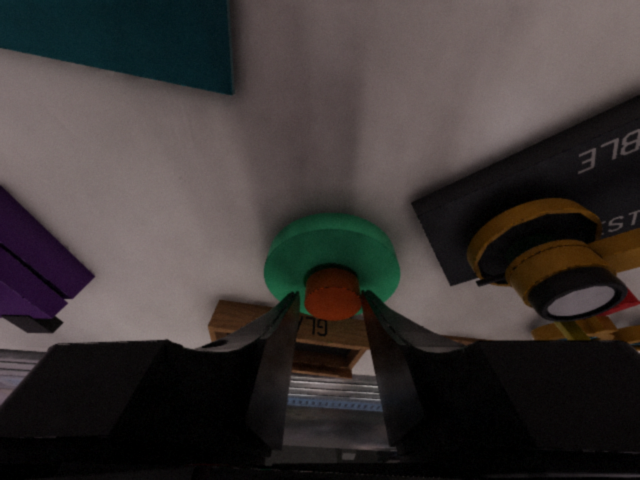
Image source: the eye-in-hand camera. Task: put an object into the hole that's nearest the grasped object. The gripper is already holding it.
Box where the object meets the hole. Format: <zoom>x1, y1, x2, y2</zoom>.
<zoom>270, 210, 390, 330</zoom>
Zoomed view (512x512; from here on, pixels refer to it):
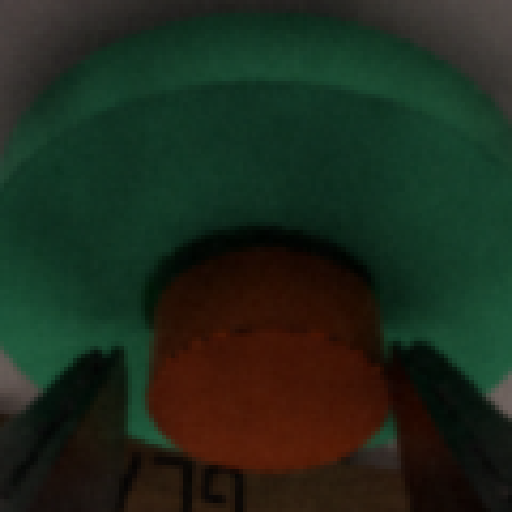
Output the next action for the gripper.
Move the object 0.10 cm left and 0.32 cm towards the camera. Then slide it straight in.
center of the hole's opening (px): [260, 309]
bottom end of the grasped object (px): [266, 325]
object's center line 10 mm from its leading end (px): [267, 378]
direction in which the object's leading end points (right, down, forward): [0.02, -0.64, 0.77]
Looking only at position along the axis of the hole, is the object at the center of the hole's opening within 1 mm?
yes
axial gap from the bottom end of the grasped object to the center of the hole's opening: 0.07 cm
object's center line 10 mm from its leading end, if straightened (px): [266, 378]
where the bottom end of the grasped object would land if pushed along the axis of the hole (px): [266, 321]
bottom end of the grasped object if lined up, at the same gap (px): [260, 312]
